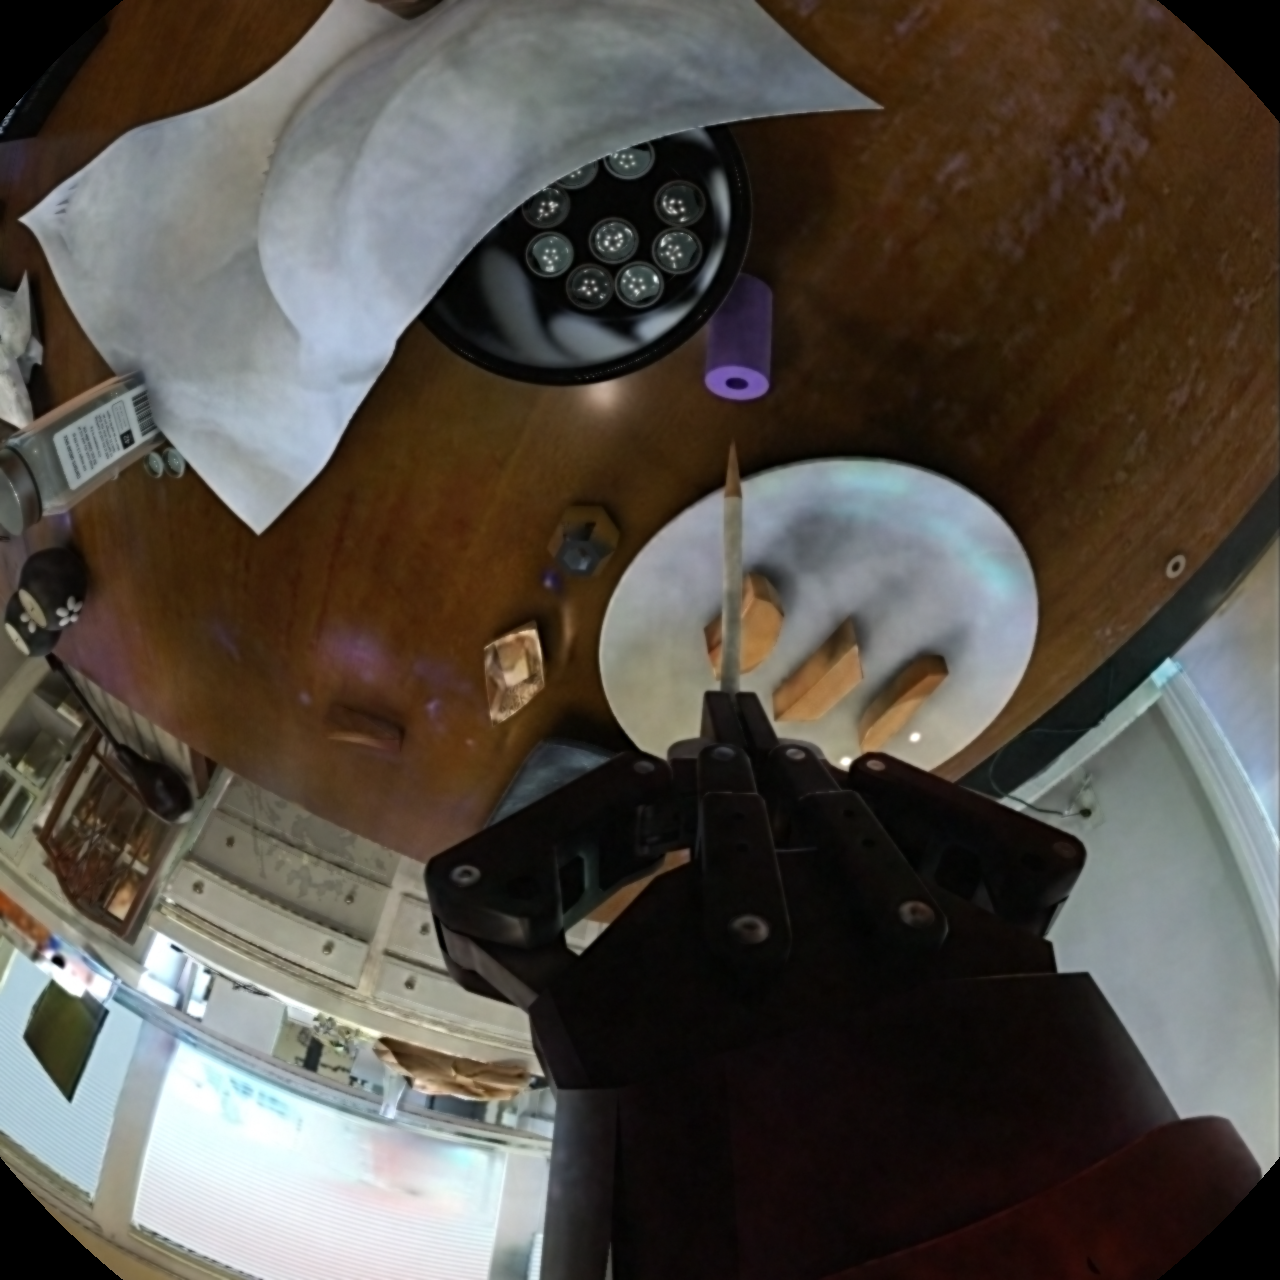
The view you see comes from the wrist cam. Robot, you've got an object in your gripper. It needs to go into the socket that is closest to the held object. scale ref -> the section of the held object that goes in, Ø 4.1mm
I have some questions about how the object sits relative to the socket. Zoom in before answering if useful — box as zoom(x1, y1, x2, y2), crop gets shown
zoom(660, 340, 830, 510)
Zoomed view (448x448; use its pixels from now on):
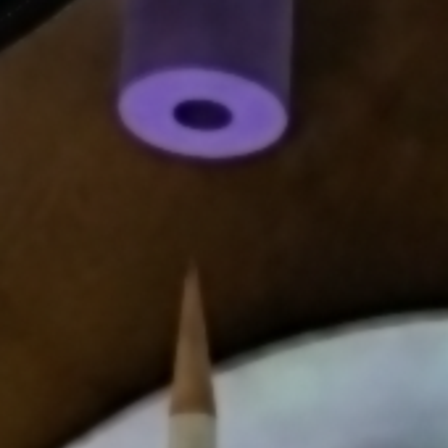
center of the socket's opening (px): [202, 115]
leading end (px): [191, 258]
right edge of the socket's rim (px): [233, 118]
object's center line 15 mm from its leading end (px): [192, 373]
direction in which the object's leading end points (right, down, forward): [0.04, -1.00, 0.05]
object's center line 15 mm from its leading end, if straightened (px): [182, 370]
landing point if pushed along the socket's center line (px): [200, 144]
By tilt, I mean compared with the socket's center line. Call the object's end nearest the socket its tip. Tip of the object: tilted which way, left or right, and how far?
5° to the left
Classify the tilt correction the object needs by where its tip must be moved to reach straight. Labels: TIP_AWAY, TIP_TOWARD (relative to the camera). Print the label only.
TIP_AWAY
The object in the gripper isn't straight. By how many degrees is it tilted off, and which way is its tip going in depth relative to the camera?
3°, tip toward the camera
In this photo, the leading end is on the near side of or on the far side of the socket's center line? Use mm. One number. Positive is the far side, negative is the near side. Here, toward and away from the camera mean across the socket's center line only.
+7
